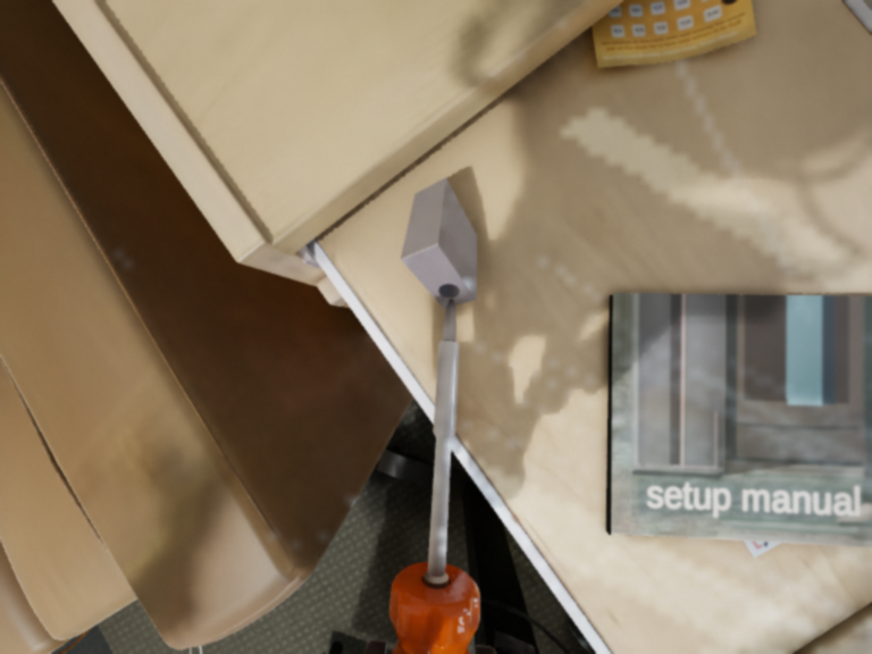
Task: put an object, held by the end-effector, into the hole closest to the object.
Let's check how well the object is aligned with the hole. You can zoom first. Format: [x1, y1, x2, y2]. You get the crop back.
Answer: [380, 250, 500, 370]
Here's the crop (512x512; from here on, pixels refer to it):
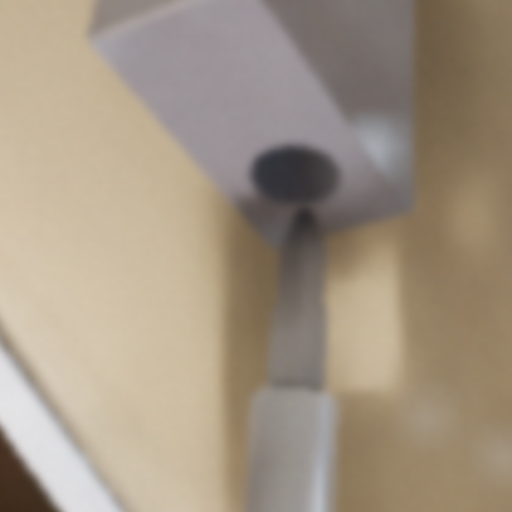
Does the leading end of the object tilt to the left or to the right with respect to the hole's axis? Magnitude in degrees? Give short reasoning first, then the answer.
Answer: Leading end at x=305, y=211
30 mm back along its center line: x=291, y=475
If it were straight, that would be at x=288, y=453
The difference has a component of 4.3 px to the right
At about 10.11 px/mm, that's 4.3 / 10.11 = 0.4 mm
Its rear end leans asin(0.4 / 30) = 1° that way, so its leading end points to the left
Final answer: Left, 1 degree
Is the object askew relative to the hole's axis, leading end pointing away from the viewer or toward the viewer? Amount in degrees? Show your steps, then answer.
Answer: Leading end at x=305, y=211
30 mm back along its center line: x=291, y=475
If it were straight, that would be at x=288, y=453
The difference has a component of 27.6 px away from the viewer
At about 4.36 px/mm, that's 27.6 / 4.36 = 6.3 mm
Its rear end leans asin(6.3 / 30) = 12° that way, so its leading end points toward the viewer
Final answer: Toward, 12 degrees
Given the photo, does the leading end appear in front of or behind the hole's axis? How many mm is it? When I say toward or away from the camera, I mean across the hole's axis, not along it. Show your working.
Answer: Leading end at x=305, y=211, hole at x=295, y=175
Gap along the axis ≈ 1.5 mm
Pushed straight in, it lands at x=306, y=201
Its miss has a component of 24.6 px away from the viewer
Scale that way ≈ 5.79 px/mm
Offset = 24.6 / 5.79 = 4.2 mm
Final answer: Behind, 4.2 mm
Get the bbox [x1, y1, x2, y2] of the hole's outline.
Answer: [250, 145, 341, 204]
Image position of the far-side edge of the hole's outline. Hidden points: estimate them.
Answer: x=293, y=204
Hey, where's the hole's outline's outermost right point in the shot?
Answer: x=341, y=178
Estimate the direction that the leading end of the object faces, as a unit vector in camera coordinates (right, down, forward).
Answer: [0.07, -0.94, 0.34]
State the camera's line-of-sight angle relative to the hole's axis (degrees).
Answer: 50 degrees
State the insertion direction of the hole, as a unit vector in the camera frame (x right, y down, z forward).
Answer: [0.08, -0.84, 0.53]
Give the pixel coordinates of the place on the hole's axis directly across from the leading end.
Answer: x=294, y=186
